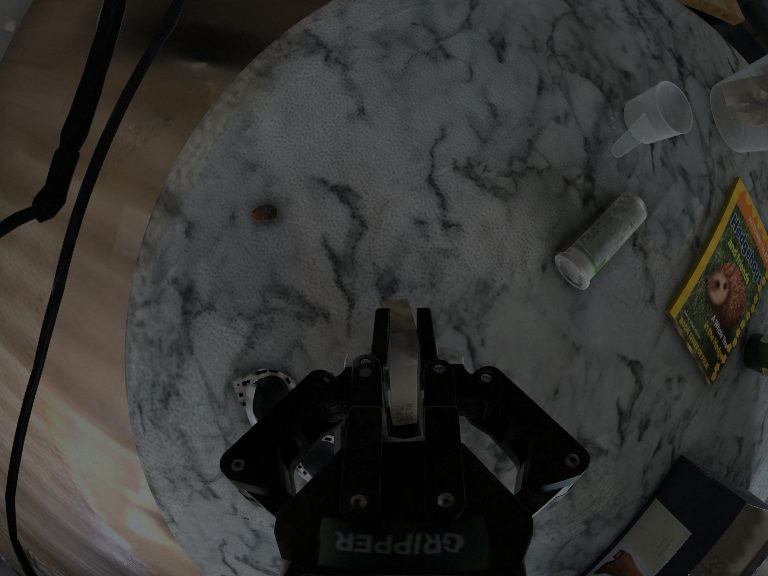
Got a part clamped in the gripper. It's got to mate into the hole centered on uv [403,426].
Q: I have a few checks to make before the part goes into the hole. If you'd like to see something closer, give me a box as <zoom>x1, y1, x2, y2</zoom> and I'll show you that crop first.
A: <zoom>270, 240, 500, 470</zoom>
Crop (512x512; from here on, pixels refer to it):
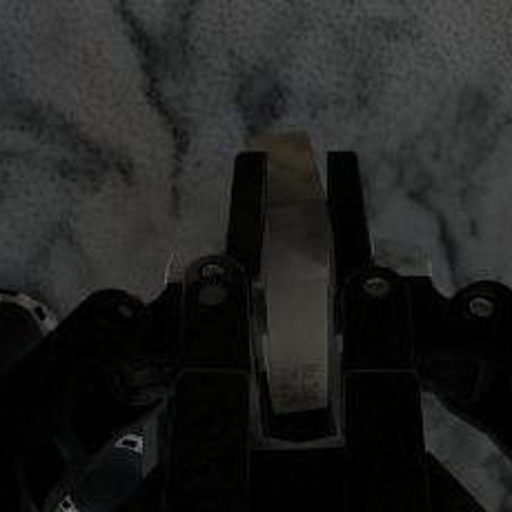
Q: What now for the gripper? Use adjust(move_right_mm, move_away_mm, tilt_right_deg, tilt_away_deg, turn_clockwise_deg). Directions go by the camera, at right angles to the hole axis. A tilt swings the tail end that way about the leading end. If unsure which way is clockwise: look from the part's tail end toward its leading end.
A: adjust(-0.3, -10.7, 0, -1, 2)
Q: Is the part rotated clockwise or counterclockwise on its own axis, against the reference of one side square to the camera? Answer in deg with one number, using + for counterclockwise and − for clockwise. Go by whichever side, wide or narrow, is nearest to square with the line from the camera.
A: 4
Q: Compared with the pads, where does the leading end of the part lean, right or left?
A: Right
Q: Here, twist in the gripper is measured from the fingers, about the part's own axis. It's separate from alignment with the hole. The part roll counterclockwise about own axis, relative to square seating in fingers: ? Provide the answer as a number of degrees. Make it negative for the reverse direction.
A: 8
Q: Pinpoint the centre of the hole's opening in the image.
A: x=296, y=414
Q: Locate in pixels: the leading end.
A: x=294, y=376
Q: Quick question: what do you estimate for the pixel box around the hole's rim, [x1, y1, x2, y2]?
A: [262, 372, 332, 458]
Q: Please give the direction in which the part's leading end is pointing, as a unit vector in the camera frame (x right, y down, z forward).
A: [0.09, 0.82, 0.56]
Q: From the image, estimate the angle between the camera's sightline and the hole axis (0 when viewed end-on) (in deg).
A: 32°
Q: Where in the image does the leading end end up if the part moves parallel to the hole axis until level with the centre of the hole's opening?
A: x=294, y=383
